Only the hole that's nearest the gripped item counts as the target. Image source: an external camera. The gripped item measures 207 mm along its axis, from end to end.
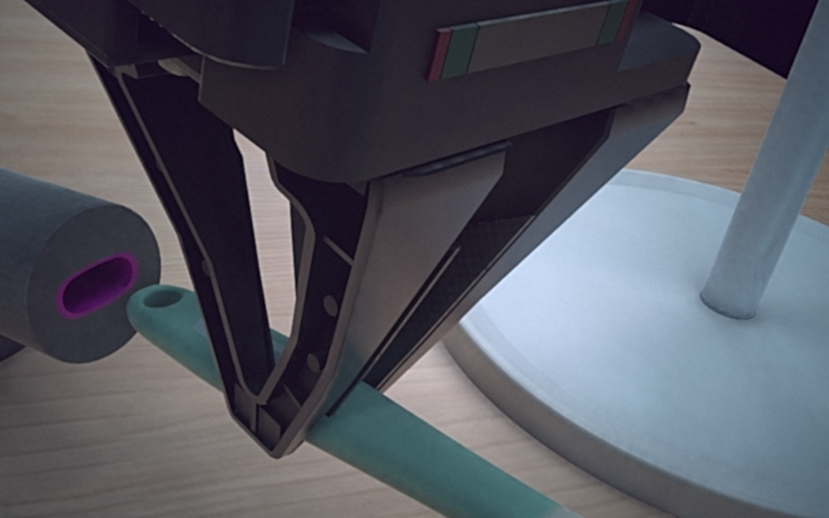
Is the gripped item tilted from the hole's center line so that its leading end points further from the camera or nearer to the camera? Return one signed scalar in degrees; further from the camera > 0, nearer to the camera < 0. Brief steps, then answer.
Leading end at (141, 297)
50 mm back along its center line: (298, 388)
If it were straight, that would be at (329, 368)
The difference has a component of 19.0 px nearer to the camera
At about 3.19 px/mm, that's 19.0 / 3.19 = 6.0 mm
Its tail end leans asin(6.0 / 50) = 7° that way, so its leading end points further from the camera
Final answer: 7
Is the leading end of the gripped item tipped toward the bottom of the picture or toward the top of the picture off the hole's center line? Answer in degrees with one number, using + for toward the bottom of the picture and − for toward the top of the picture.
-6
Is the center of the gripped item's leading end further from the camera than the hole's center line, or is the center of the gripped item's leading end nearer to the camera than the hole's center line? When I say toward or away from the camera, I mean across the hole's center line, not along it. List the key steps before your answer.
Leading end at (141, 297), hole at (98, 284)
Gap along the axis ≈ 10.5 mm
Pushed straight in, it lands at (108, 284)
Its miss has a component of 9.0 px further from the camera
Scale that way ≈ 3.62 px/mm
Offset = 9.0 / 3.62 = 2.5 mm
Final answer: further
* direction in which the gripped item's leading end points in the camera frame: [-0.72, -0.29, 0.63]
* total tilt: 9 degrees
